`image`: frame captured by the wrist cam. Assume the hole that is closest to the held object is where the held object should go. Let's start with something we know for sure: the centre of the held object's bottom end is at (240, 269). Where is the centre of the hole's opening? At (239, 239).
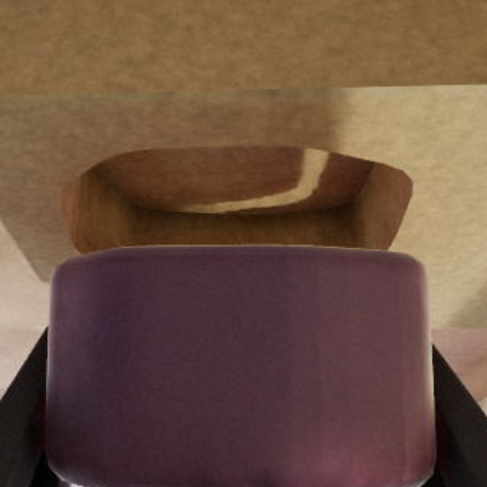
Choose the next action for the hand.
Swing the held object's rear end 16° closer to the camera, pivoting on its leading end. Shift the held object 3.9 mm farther from the camera. Then guide it straight in.
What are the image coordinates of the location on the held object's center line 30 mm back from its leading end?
(241, 432)
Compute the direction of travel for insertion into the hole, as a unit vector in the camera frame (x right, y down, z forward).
[0.01, -0.92, 0.40]
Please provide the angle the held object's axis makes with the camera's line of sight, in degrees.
83°
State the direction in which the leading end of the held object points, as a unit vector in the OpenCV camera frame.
[0.00, -0.99, 0.13]
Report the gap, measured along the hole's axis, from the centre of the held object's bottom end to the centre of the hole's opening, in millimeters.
8.2 mm
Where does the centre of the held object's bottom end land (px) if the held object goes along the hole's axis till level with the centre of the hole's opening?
(239, 230)
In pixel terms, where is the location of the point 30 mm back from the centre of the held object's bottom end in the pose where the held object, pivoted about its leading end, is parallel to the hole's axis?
(243, 431)
